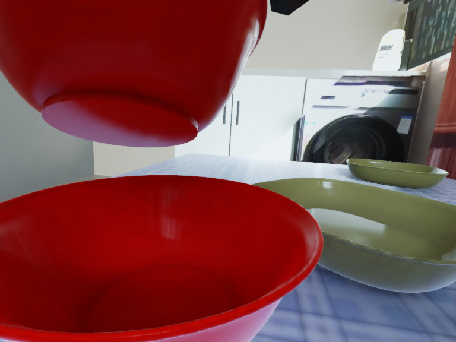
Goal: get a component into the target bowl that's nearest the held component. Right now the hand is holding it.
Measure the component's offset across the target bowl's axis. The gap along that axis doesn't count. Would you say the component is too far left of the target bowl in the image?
Yes
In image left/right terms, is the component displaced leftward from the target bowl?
Yes
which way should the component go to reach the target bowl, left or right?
right
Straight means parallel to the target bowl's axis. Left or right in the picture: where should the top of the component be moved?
Left
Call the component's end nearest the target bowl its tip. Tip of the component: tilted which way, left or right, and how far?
2.7° to the left
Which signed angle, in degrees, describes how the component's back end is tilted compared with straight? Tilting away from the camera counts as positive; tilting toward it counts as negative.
+19.3°
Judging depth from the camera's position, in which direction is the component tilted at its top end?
Away from the camera's position
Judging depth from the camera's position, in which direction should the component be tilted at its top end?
Toward the camera's position
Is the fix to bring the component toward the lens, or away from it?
Toward the lens, 14.8 mm.
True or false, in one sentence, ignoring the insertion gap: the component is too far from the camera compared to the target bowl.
True, it is too far from the camera.
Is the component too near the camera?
No
